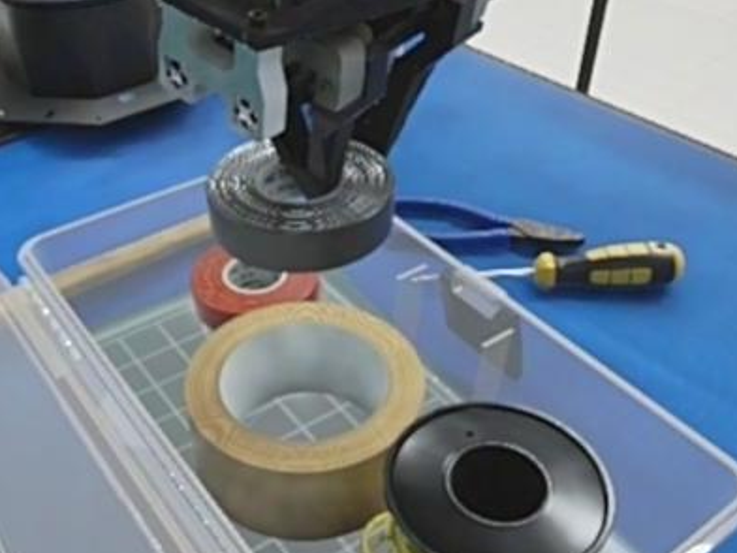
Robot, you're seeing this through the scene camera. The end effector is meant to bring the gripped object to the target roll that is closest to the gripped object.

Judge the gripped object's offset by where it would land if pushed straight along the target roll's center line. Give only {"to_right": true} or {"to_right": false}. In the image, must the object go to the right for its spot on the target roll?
{"to_right": false}
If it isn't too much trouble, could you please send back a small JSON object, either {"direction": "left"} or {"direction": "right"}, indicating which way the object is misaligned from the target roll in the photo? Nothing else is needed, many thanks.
{"direction": "right"}
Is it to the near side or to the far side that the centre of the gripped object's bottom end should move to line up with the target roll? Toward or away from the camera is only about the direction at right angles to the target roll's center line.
near side
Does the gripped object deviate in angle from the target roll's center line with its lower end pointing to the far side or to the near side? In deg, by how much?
0.3° to the far side
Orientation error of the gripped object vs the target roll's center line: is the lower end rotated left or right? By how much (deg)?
0.7° right
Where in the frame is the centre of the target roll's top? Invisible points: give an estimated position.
(304, 377)
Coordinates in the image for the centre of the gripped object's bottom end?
(302, 218)
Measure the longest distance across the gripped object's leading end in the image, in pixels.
183
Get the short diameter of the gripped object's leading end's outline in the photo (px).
103
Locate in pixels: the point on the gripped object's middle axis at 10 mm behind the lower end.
(301, 198)
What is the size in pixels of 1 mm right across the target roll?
2.2
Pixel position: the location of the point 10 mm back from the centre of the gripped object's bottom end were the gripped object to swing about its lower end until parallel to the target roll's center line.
(301, 198)
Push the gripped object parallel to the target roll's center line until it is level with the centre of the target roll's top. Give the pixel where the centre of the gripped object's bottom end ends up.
(306, 350)
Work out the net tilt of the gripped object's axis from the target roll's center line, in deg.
0.7
